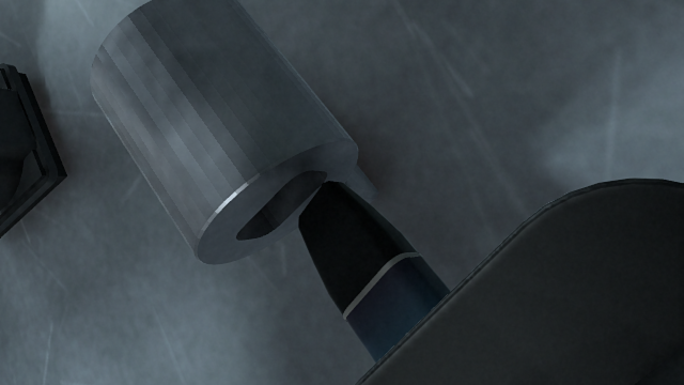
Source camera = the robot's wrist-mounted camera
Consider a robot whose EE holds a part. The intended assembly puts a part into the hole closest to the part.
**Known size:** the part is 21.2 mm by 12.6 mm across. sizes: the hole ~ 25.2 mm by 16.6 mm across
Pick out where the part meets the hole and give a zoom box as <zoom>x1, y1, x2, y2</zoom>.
<zoom>160, 80, 430, 350</zoom>
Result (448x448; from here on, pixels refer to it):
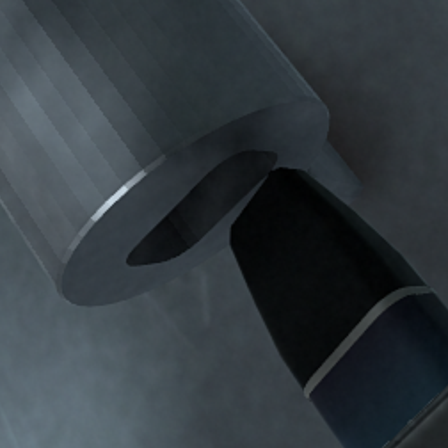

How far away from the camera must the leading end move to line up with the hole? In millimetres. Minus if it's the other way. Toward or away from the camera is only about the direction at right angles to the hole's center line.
-3.8

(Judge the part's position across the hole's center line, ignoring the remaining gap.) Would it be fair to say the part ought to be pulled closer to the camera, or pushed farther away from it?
pulled

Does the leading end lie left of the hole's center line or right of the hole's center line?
Right

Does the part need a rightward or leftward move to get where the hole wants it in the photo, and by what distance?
Leftward, 7.4 mm

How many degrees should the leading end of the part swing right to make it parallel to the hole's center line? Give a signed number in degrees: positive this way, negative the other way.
0

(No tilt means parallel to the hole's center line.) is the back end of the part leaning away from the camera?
no

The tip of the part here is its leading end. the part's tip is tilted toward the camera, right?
no

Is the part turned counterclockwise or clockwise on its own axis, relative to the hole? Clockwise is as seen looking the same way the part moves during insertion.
Counterclockwise

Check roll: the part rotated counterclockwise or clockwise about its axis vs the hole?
Counterclockwise

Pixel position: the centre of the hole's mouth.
(203, 209)

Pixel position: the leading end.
(260, 200)

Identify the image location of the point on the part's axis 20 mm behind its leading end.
(338, 302)

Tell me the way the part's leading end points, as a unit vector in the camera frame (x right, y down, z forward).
[-0.55, -0.68, 0.49]

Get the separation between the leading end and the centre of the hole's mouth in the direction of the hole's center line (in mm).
2.7

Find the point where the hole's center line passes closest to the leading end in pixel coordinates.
(214, 224)
